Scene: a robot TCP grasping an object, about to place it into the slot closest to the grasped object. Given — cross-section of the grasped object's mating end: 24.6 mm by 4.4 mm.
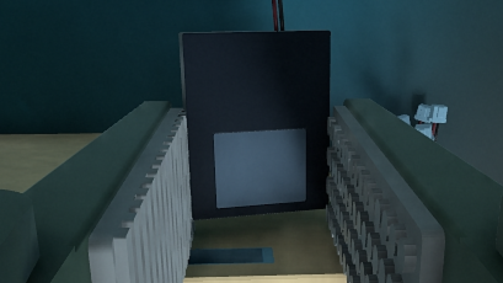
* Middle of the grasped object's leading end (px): (259, 211)
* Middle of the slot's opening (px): (188, 257)
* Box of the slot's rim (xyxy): [108, 248, 264, 266]
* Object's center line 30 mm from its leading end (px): (255, 34)
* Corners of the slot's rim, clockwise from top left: (113, 251), (263, 248), (264, 262), (108, 266)
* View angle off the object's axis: 74°
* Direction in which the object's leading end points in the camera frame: [0.01, 0.94, 0.34]
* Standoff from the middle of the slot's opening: 5 mm
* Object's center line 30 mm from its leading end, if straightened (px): (257, 35)
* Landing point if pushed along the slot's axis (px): (259, 239)
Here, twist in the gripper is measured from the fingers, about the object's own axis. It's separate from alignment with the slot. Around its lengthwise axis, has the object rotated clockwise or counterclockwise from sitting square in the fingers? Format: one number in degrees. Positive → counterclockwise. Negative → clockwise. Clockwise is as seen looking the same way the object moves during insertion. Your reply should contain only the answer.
13
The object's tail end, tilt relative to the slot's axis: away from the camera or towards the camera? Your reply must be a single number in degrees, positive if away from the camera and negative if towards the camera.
5
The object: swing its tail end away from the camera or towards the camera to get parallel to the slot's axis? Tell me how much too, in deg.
Towards, 5°
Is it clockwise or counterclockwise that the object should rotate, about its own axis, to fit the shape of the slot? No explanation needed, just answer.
Clockwise
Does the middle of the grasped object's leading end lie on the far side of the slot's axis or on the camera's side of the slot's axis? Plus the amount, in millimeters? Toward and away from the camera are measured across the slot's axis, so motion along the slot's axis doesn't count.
Far side, 7 mm
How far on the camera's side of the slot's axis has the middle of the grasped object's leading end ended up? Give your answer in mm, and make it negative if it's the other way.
-7
